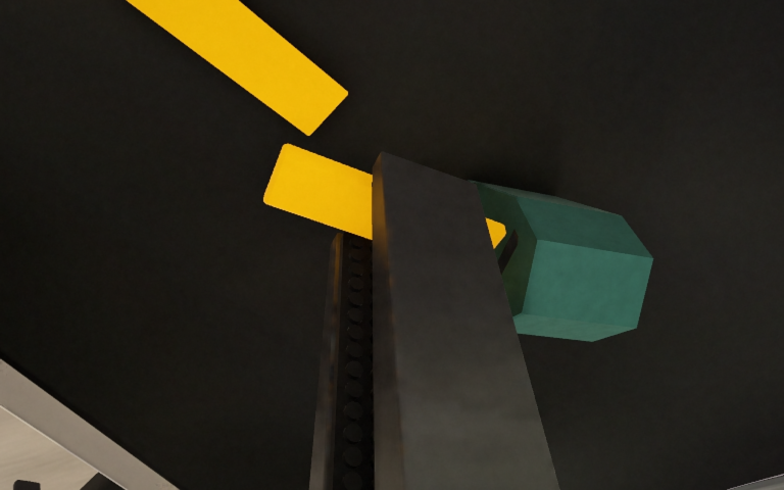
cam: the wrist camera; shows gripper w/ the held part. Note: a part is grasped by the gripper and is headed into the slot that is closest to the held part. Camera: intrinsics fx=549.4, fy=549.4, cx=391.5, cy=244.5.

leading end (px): (489, 252)
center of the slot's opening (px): (501, 264)
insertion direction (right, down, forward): [0.95, 0.14, 0.26]
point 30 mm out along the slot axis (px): (375, 245)
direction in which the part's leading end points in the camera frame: [0.91, 0.31, 0.28]
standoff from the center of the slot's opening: 3.5 mm
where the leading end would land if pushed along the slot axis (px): (503, 254)

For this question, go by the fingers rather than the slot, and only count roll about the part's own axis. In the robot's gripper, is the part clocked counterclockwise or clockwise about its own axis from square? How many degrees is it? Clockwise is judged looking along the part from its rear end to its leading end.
counterclockwise, 1.9°

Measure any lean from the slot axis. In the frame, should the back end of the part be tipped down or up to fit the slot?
down

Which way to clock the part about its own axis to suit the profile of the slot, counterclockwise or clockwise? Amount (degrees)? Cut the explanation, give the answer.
counterclockwise, 6.6°

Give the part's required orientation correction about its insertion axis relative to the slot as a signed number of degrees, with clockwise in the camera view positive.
-6.6°
